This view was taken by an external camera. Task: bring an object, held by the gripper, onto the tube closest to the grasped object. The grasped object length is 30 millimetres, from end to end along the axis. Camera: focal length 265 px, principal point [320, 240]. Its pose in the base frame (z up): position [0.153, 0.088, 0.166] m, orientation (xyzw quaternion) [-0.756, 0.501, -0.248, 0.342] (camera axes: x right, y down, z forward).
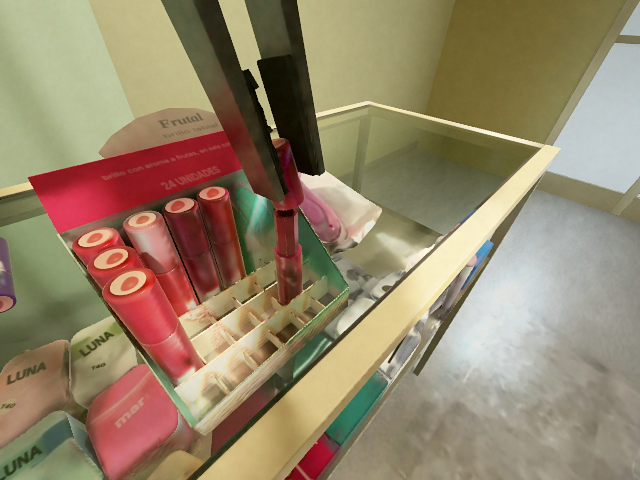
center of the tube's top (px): [285, 211]
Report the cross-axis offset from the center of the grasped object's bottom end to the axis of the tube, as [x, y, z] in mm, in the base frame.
[-0.4, 2.3, 0.0]
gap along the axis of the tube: 7 mm
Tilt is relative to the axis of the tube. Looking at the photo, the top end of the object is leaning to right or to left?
left
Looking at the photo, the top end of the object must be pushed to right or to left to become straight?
right
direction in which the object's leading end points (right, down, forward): [0.21, 0.75, 0.63]
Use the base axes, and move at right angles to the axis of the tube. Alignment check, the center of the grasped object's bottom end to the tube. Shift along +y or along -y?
+y
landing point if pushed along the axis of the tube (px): [289, 212]
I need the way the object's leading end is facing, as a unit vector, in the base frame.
[0.09, -0.22, -0.97]
